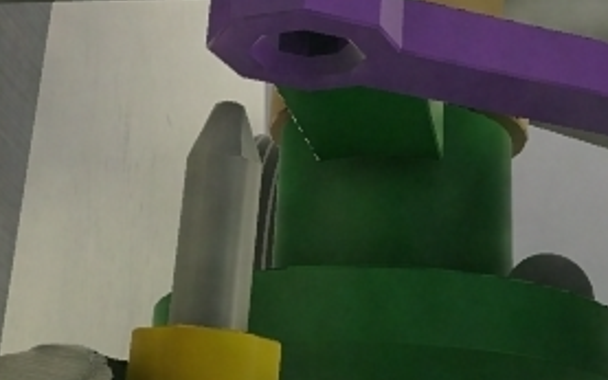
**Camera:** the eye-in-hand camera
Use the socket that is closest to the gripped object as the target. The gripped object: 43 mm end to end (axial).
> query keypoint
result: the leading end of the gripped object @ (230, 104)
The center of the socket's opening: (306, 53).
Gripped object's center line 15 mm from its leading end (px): (214, 261)
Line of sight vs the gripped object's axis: 71°
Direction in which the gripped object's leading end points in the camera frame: [0.08, -0.91, 0.42]
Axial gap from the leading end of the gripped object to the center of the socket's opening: 5 mm
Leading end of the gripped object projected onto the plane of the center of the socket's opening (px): (234, 55)

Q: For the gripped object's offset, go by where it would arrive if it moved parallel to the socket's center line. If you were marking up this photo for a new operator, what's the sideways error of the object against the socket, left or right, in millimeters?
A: Left, 7 mm

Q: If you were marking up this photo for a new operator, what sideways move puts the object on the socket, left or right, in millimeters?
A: Right, 7 mm

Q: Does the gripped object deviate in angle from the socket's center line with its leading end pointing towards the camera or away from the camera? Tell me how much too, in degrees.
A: 1° towards

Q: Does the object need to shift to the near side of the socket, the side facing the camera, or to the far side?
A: near

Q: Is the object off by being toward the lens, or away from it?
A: Away from the lens, 2 mm.
